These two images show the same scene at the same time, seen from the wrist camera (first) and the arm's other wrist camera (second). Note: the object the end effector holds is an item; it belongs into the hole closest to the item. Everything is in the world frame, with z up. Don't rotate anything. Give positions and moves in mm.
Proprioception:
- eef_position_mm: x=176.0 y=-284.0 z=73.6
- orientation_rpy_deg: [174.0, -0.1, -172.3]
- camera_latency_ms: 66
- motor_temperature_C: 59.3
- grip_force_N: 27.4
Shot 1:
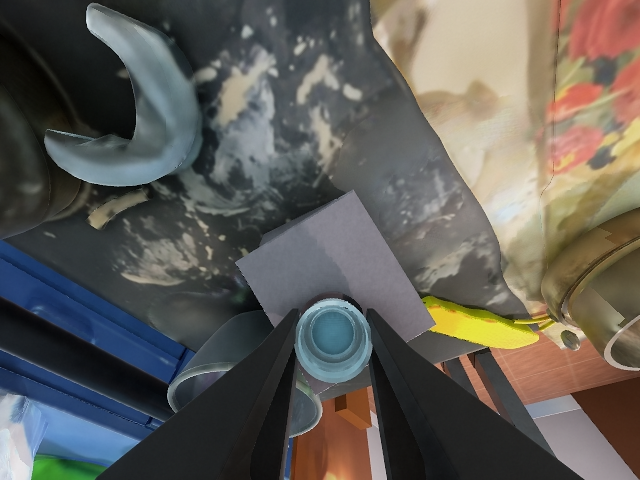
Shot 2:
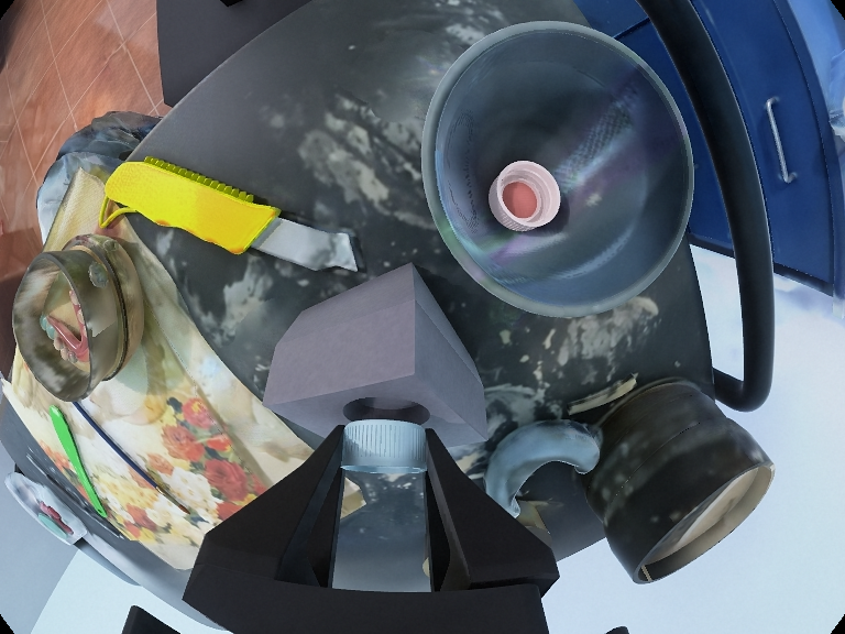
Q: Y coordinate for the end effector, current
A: -284.0 mm
